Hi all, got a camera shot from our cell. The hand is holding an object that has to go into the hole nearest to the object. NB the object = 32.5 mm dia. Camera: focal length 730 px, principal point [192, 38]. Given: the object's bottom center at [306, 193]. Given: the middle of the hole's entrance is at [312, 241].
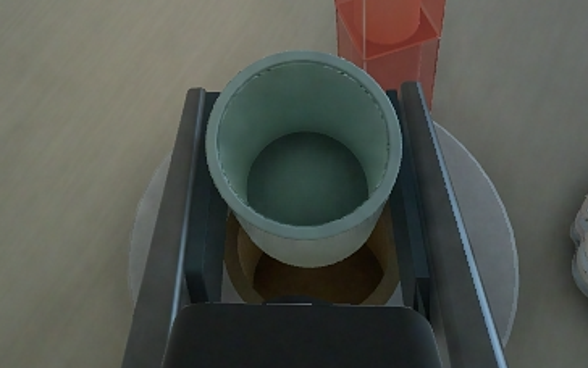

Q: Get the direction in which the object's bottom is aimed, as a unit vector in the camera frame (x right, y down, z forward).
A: [0.16, 0.38, 0.91]
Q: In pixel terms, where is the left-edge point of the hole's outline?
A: [237, 249]
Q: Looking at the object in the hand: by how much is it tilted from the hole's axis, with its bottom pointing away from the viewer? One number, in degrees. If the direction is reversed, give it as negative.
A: 16
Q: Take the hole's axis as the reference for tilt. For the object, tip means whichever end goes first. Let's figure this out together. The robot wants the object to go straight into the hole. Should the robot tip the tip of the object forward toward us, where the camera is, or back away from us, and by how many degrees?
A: Forward toward us, 16 degrees.
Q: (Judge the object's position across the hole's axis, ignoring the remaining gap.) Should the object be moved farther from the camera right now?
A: No
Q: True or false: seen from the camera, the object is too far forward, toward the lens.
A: False
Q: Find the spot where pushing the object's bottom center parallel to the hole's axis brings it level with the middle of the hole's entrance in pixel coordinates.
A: [307, 201]
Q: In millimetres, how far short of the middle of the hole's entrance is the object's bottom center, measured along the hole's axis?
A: 4.2 mm
